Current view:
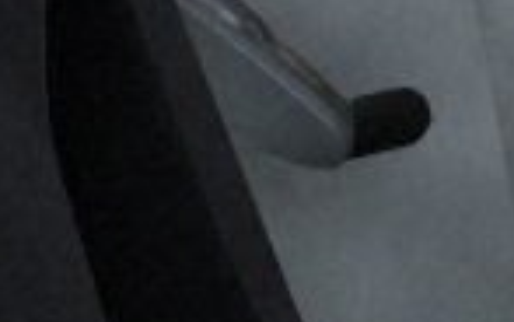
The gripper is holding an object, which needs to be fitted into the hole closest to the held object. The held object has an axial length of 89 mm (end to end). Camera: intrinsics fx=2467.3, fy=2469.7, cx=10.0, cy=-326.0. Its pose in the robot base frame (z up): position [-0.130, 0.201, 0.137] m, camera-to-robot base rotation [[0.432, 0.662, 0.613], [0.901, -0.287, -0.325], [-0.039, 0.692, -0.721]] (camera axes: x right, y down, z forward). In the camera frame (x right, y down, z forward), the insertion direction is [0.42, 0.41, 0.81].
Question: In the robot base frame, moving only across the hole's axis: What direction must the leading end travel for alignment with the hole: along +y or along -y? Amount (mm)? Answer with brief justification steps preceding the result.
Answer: Move right ≈ 2.2 mm, along [0.03, 0.99, 0.10]
Move down in the image ≈ -2.1 mm, along [0.31, -0.11, 0.94]
y: 2.2 × 0.99 + -2.1 × -0.11 = 2.4 mm
=> +y, 2.4 mm
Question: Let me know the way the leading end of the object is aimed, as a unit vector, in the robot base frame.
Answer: [0.98, 0.05, -0.20]
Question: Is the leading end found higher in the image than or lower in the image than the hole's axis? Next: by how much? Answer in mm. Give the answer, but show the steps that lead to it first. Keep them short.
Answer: Leading end at (331, 157), hole at (367, 124)
Gap along the axis ≈ 1.0 mm
Pushed straight in, it lands at (336, 161)
Its miss has a component of 32.6 px down in the image
Scale that way ≈ 15.35 px/mm
Offset = 32.6 / 15.35 = 2.1 mm
=> lower, 2.1 mm
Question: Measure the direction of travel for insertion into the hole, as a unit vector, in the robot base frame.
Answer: [0.95, 0.00, -0.32]
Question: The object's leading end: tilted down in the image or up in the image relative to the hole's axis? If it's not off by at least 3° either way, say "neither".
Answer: down
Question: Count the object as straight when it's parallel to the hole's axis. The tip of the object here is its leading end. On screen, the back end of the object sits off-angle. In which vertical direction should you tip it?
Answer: Down
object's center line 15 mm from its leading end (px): (234, 67)
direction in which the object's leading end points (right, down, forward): [0.48, 0.50, 0.73]
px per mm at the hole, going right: 15.2
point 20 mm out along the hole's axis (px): (260, 33)
